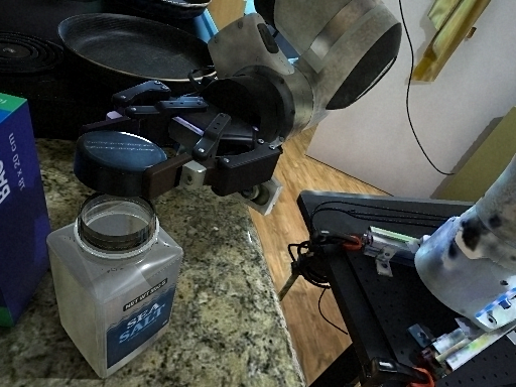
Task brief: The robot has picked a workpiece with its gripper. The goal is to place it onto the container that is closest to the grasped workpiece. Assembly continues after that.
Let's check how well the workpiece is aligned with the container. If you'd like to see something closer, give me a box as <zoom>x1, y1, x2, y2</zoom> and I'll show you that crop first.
<zoom>30, 130, 180, 280</zoom>
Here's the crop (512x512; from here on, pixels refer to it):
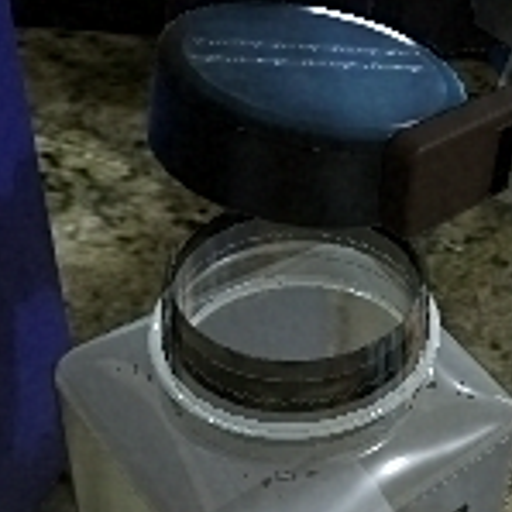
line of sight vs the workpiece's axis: 60 deg
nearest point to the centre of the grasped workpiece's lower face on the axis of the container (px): (302, 199)
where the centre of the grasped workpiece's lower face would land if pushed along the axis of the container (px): (302, 224)
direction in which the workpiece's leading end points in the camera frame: [-0.34, 0.83, 0.44]
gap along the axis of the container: 19.6 mm

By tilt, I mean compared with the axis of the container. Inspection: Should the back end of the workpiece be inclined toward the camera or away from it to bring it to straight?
The back end should be inclined 10° toward the camera.

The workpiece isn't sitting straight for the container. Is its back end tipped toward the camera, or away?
Away
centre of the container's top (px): (301, 272)

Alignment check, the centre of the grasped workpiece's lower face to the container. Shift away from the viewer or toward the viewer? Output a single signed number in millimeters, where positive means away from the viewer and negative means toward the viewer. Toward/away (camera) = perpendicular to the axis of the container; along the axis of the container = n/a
-13.9

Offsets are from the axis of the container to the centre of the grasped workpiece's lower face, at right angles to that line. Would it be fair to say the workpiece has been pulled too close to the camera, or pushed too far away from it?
pushed

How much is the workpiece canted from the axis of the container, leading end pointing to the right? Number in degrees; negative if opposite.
-8

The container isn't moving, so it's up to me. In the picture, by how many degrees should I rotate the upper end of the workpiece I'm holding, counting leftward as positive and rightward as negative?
8°

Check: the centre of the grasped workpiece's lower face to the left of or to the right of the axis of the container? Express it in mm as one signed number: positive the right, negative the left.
0.1
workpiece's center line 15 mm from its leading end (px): (316, 84)
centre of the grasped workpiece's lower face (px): (304, 151)
